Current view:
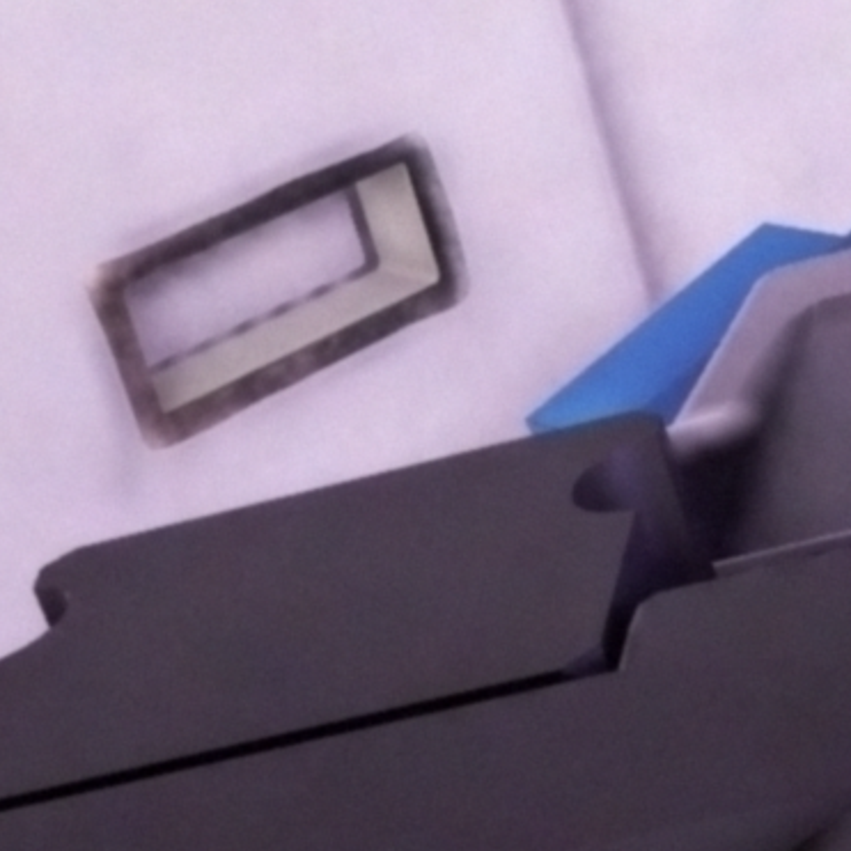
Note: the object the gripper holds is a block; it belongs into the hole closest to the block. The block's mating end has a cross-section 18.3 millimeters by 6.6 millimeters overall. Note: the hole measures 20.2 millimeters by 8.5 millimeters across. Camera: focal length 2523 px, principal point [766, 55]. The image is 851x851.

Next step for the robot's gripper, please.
Twist the block 11° clockwise, as seen from its back end. Shift the block 9.5 mm closer to the camera. Then guide it straight in.

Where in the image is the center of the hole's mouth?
[290, 284]

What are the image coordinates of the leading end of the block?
[673, 366]

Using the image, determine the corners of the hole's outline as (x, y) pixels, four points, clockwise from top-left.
[118, 287], [409, 156], [448, 281], [164, 420]

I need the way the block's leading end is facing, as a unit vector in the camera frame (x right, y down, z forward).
[-0.61, -0.05, 0.79]

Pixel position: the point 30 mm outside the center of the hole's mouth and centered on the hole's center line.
[560, 348]

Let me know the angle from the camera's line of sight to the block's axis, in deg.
37

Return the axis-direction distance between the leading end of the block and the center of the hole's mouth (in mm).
26.9

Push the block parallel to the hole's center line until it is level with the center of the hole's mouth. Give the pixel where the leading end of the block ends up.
[424, 308]
